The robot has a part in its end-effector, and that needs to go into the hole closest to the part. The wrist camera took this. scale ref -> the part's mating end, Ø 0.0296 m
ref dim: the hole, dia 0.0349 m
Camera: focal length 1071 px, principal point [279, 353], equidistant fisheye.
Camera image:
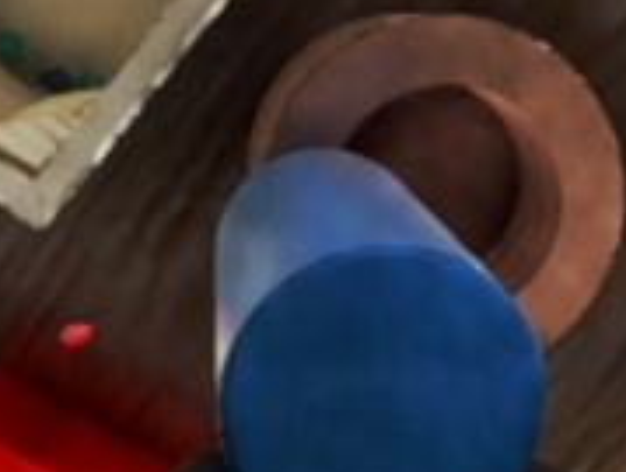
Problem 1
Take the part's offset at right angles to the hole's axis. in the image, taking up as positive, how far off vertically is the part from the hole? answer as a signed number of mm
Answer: -6 mm
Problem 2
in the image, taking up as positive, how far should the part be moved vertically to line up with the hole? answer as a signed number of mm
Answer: +6 mm
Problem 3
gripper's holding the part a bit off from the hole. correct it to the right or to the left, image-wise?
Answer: to the right
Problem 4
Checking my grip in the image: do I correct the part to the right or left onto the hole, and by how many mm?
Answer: Right, 19 mm
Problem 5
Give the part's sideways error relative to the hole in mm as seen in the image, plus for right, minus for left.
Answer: -19 mm
